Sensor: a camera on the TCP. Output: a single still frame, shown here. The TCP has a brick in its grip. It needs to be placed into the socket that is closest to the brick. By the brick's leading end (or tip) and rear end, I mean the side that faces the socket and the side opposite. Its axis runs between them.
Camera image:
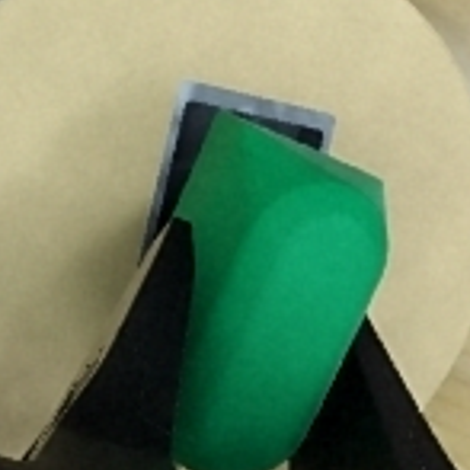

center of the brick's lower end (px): x=224, y=274
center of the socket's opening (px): x=223, y=258
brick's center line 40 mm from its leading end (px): x=287, y=352
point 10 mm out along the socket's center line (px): x=237, y=271
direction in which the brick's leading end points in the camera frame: [-0.29, -0.09, 0.95]
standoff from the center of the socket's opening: 8 mm
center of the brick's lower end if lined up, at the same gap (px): x=234, y=269
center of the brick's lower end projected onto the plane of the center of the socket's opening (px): x=214, y=263
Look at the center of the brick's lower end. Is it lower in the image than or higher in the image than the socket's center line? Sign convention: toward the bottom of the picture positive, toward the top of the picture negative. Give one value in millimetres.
+1
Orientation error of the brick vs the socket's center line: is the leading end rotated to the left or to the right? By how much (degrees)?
right, 2°
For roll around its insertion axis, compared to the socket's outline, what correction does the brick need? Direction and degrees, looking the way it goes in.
Counterclockwise 10°
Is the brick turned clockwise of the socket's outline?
Yes.
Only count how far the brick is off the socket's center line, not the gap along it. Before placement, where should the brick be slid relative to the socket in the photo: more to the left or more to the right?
It should be slid more to the right.
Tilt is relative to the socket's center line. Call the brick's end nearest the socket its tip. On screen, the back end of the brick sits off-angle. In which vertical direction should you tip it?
Up
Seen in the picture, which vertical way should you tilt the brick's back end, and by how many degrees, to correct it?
Up, 2°
